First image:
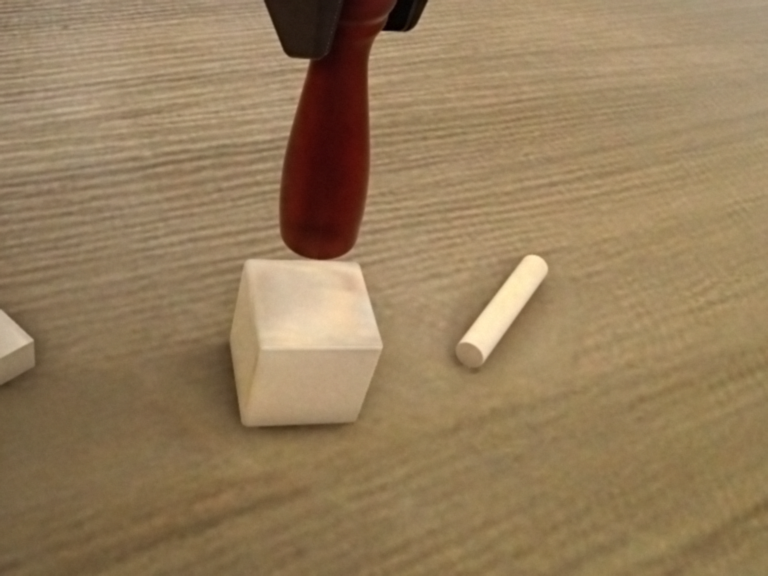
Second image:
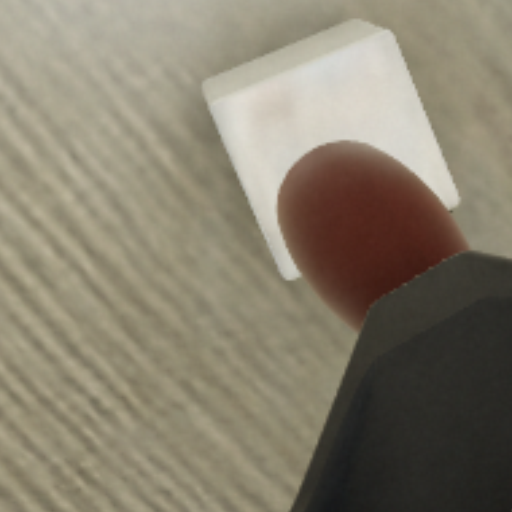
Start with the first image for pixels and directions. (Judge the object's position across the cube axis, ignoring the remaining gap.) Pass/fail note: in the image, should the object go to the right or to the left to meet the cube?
To the right
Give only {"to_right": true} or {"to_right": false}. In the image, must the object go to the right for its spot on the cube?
{"to_right": true}
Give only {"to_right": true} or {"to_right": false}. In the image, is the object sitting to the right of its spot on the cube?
{"to_right": false}
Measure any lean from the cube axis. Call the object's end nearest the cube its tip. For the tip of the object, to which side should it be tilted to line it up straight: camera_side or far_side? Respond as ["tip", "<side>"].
["tip", "camera_side"]
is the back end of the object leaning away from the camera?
no
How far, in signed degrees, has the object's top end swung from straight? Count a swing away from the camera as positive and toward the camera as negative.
-4°
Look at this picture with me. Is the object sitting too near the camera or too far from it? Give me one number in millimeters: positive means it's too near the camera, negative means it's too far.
-3 mm
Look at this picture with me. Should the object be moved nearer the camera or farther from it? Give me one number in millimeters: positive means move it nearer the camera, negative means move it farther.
+3 mm
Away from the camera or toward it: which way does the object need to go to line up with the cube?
toward
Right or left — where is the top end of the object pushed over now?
It is pushed over to the left.
